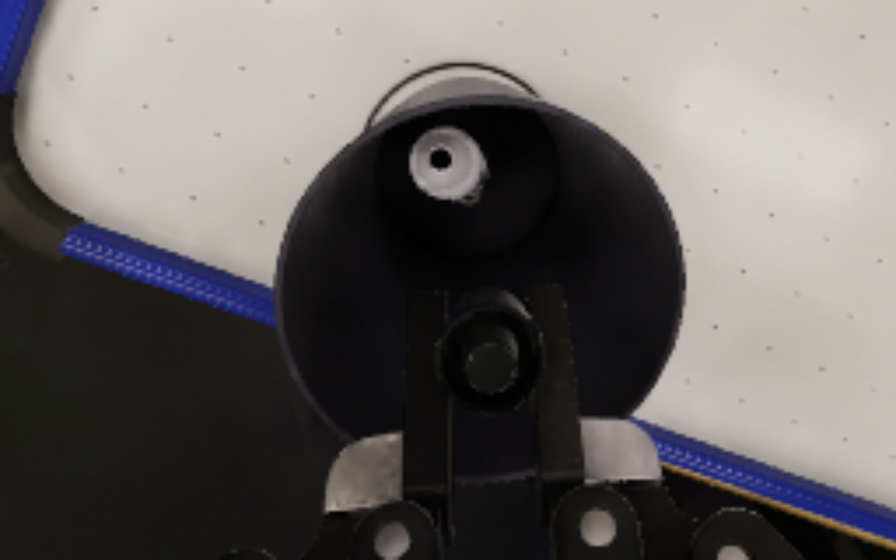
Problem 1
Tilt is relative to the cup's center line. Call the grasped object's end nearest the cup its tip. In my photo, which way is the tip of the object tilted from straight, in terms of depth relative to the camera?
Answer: Away from the camera
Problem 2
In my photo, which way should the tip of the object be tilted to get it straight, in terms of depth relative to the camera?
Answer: Toward the camera
